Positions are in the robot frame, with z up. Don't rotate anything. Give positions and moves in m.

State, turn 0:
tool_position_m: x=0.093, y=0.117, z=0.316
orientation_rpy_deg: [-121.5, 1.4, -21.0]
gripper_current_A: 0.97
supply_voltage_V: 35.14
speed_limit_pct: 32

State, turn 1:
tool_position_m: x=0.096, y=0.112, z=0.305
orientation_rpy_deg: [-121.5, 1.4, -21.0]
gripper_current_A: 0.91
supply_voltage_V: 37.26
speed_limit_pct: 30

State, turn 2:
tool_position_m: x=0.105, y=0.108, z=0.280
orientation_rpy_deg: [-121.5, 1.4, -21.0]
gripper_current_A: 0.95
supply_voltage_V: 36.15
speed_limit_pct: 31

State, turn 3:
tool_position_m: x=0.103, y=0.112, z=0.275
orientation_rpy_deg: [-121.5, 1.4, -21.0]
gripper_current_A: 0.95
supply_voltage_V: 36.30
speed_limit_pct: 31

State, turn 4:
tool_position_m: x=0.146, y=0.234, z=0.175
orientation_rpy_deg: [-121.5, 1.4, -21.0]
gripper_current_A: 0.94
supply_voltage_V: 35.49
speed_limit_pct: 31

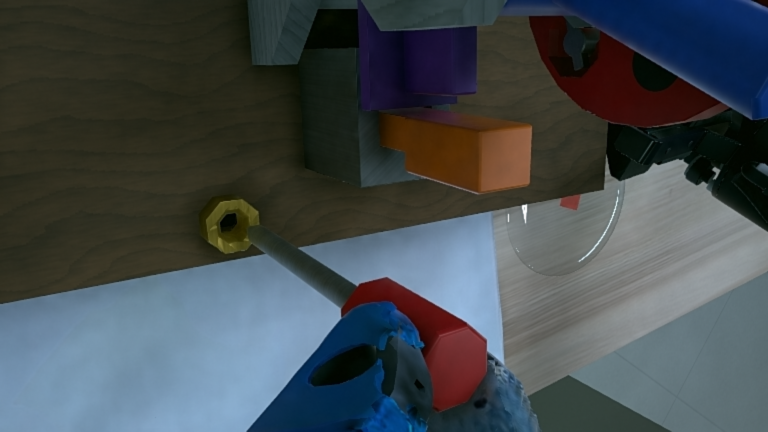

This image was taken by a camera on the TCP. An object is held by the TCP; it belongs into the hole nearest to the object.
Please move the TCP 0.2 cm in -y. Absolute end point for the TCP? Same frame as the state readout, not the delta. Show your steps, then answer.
Now at x=0.146, y=0.234, z=0.175
Move by x=0.000, y=-0.002, z=0.000
x: 0.146 + 0.000 = 0.146
y: 0.234 - 0.002 = 0.232
z: 0.175 + 0.000 = 0.175
=> x=0.146, y=0.232, z=0.175
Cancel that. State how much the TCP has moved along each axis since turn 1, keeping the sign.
x=0.050, y=0.122, z=-0.130
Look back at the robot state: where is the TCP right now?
x=0.146, y=0.234, z=0.175
